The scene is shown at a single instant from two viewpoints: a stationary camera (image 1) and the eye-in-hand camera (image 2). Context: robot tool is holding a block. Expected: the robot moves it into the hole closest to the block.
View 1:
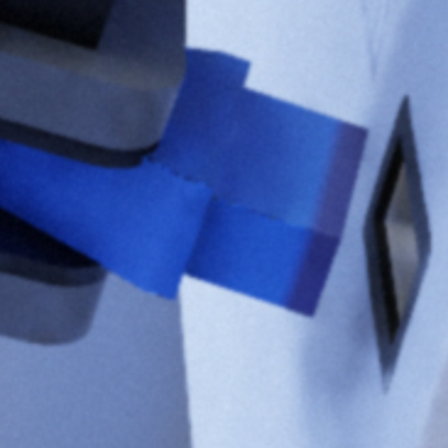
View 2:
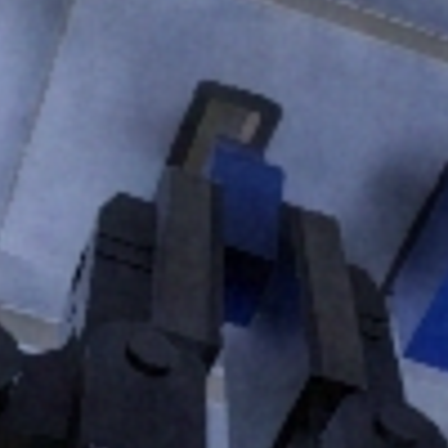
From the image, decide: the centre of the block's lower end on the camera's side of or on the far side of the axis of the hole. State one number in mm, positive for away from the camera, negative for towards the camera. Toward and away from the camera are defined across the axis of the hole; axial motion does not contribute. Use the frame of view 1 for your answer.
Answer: -3.0
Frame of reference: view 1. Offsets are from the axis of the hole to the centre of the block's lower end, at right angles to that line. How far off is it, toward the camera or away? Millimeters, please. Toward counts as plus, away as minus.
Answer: +3.0 mm
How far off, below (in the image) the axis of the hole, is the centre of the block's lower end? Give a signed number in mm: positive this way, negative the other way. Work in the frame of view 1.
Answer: -0.4
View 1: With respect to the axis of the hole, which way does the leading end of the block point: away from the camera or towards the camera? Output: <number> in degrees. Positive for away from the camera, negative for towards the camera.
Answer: -8
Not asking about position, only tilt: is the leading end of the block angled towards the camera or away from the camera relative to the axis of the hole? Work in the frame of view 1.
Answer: towards
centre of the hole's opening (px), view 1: (395, 238)
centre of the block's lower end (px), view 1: (341, 222)
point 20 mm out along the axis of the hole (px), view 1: (125, 183)
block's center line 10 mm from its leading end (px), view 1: (208, 177)
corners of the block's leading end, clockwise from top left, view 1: (369, 128), (341, 240), (312, 318), (342, 204)
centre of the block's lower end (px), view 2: (216, 200)
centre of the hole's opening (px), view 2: (212, 164)
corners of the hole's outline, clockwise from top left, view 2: (210, 96), (263, 114), (214, 228), (164, 212)
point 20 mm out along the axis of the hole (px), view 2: (204, 245)
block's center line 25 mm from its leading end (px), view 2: (227, 280)
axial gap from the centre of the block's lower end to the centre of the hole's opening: 4.6 mm
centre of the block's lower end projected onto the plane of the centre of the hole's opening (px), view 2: (218, 183)
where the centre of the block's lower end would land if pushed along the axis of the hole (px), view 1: (404, 235)
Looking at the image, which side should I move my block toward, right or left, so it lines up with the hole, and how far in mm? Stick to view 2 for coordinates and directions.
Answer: Left, 1.0 mm
